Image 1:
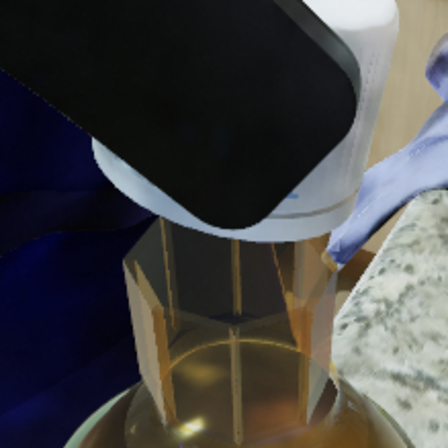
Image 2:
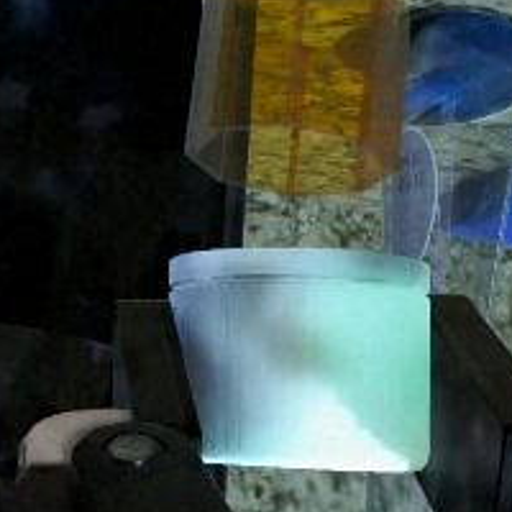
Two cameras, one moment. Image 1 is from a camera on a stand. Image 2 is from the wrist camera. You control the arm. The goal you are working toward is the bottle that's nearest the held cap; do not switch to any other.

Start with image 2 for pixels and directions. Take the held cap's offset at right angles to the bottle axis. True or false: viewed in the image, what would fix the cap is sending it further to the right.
False
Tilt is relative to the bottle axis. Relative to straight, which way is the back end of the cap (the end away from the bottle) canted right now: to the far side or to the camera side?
Far side
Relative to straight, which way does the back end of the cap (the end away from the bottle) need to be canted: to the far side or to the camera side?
Camera side
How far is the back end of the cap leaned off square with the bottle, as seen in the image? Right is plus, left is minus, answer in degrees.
5°
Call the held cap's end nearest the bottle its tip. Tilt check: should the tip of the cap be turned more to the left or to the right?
right
